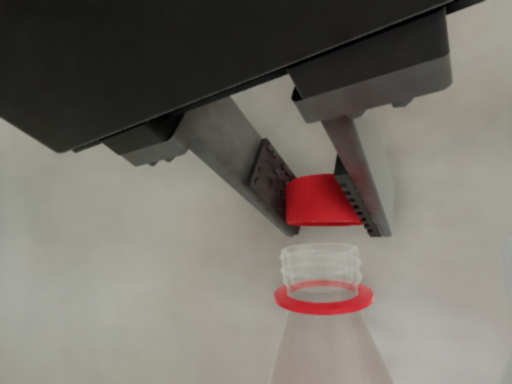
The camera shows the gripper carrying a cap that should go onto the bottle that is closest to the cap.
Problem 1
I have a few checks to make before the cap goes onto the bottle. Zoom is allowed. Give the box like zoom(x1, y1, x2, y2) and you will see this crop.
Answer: zoom(280, 150, 440, 310)
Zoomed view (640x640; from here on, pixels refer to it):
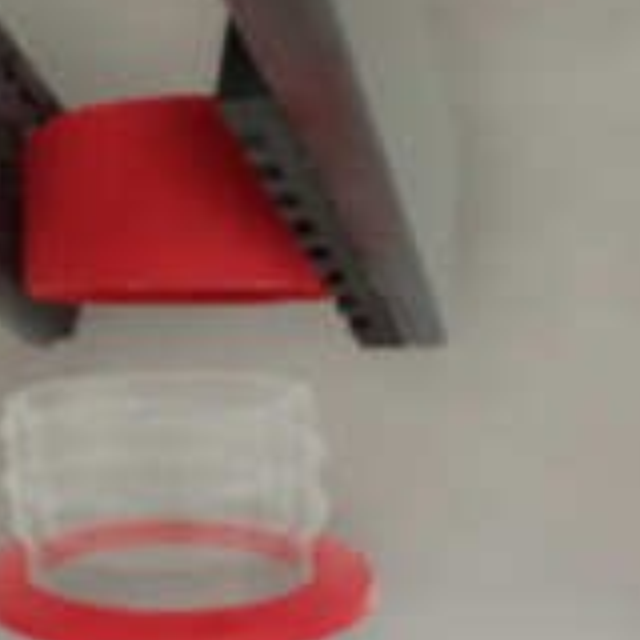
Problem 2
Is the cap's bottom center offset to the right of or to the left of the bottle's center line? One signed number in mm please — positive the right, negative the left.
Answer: 3.5
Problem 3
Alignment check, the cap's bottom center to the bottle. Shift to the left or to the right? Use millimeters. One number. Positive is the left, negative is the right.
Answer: 3.5
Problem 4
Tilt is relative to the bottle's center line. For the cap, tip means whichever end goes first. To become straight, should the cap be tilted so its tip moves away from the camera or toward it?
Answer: It should be tilted so its tip moves away from the camera.
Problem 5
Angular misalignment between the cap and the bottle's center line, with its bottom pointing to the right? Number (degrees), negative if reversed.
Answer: -3
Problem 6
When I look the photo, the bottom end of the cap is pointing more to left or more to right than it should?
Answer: left
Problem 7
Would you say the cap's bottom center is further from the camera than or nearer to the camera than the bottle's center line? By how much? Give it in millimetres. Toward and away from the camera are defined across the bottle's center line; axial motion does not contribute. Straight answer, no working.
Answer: 13.5 mm further
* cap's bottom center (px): [187, 296]
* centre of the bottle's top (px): [154, 394]
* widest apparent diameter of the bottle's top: 310 px
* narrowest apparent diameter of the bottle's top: 52 px
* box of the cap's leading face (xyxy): [25, 284, 358, 305]
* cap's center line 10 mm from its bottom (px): [183, 191]
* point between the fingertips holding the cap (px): [229, 244]
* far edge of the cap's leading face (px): [184, 305]
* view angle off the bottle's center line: 80°
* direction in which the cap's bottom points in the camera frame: [-0.01, 0.98, -0.17]
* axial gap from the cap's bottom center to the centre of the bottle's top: 6.9 mm
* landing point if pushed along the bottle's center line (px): [192, 369]
